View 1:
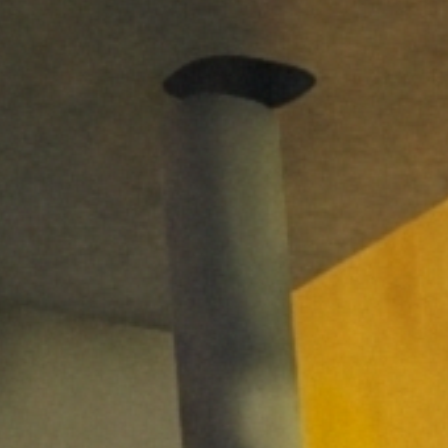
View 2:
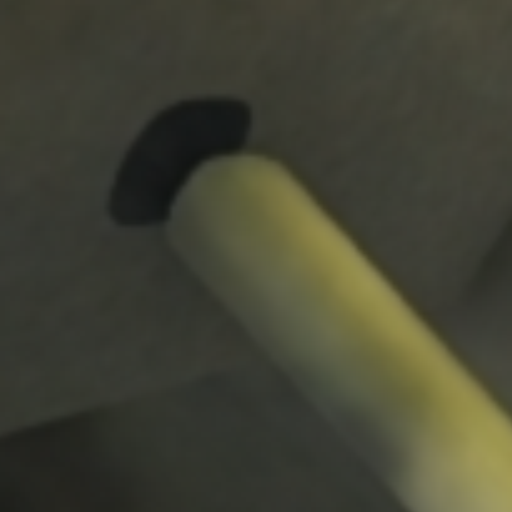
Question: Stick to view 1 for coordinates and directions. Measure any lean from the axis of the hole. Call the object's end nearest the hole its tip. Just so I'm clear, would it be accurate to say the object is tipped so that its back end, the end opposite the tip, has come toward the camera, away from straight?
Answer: Yes

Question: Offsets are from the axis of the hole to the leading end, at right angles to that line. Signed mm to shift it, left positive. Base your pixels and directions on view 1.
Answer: -2.2 mm

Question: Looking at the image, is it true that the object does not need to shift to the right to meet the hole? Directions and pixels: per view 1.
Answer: No

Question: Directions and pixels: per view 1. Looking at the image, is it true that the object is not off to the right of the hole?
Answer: Yes

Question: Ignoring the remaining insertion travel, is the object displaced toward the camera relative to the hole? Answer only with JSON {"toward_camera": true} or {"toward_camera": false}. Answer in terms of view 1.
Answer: {"toward_camera": false}

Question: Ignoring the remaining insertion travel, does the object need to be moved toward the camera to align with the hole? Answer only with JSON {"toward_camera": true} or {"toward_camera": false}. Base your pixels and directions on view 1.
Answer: {"toward_camera": true}

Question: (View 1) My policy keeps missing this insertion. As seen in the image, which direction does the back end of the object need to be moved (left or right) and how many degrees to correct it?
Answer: Left, 3 degrees

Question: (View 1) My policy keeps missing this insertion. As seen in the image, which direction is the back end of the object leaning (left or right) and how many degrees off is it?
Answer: Right, 3 degrees
